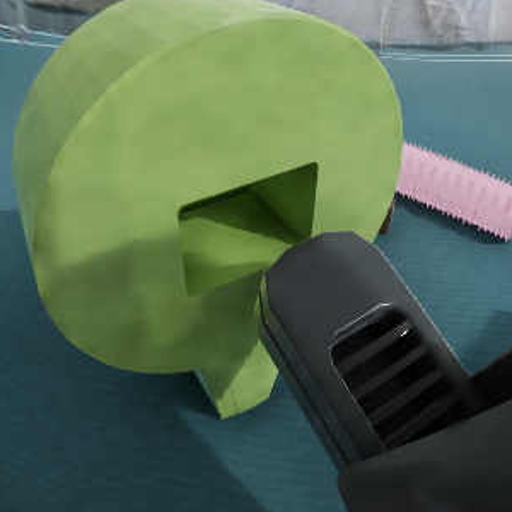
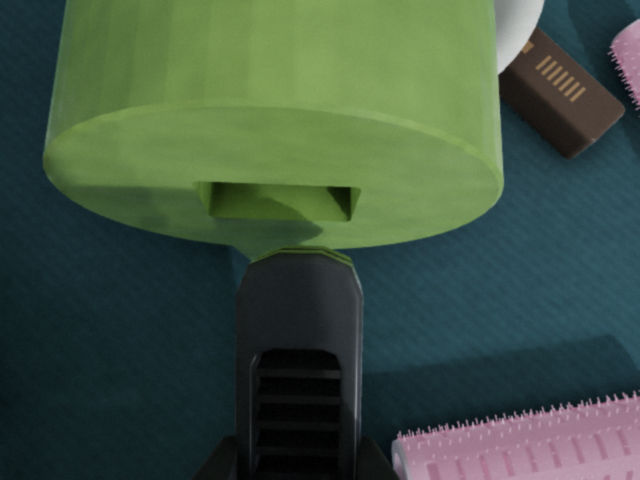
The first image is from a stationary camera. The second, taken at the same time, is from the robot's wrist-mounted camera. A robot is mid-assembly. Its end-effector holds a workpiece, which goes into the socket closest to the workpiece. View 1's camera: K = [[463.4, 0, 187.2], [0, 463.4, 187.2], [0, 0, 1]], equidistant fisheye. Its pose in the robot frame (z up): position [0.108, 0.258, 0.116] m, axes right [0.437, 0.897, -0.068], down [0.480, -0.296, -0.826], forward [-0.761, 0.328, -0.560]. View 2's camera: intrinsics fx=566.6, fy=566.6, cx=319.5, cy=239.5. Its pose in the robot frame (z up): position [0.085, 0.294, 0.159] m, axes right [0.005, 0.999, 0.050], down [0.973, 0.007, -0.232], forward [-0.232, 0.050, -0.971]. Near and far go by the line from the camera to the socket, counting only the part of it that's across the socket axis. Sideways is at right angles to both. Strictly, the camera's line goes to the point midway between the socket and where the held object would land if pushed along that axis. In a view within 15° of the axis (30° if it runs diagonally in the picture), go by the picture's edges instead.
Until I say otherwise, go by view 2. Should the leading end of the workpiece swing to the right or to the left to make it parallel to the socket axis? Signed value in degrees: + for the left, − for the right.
-2
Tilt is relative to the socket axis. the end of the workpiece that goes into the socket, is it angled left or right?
left
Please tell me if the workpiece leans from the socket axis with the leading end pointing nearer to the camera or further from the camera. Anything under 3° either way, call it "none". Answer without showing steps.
Nearer
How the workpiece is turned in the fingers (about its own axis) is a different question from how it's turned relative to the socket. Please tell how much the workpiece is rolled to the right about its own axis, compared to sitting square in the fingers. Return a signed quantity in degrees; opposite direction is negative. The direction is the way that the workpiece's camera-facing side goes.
-3
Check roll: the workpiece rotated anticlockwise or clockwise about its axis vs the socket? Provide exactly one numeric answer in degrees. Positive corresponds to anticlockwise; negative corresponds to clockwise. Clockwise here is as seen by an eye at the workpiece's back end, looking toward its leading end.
4
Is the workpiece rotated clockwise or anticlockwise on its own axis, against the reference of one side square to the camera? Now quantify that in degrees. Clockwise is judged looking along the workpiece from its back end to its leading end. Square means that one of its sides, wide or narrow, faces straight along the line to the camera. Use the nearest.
Anticlockwise, 4°
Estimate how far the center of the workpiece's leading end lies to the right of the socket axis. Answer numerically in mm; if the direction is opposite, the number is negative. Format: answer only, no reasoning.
4.4
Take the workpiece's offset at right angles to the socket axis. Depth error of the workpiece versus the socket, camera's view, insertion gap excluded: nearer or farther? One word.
farther
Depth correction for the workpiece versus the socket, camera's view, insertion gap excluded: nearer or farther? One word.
nearer
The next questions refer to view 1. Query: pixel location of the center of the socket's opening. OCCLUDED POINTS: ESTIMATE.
[252, 231]
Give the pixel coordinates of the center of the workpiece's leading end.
[295, 261]
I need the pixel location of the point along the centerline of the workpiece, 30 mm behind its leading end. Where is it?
[393, 411]
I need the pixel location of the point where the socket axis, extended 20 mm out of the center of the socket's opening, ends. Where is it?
[322, 307]
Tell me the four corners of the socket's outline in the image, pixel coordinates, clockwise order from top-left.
[176, 207], [319, 160], [309, 249], [187, 298]
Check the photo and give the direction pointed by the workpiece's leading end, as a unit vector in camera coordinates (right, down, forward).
[-0.43, -0.72, 0.55]
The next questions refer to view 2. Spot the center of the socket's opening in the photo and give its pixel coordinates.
[278, 203]
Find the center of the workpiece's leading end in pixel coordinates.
[302, 248]
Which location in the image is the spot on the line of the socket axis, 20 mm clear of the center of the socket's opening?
[273, 321]
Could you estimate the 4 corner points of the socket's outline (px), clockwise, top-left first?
[190, 180], [362, 187], [350, 222], [210, 217]
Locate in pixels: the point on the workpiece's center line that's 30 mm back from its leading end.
[300, 415]
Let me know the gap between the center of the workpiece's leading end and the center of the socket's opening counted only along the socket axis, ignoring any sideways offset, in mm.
7.0 mm
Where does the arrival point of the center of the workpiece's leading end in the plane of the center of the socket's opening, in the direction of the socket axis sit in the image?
[303, 210]
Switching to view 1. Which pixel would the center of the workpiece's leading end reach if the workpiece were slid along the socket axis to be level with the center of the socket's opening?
[273, 238]
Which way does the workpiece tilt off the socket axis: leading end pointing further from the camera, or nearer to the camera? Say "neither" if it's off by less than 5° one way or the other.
Nearer
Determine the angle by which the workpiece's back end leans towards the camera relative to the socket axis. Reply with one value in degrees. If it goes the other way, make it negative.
-16
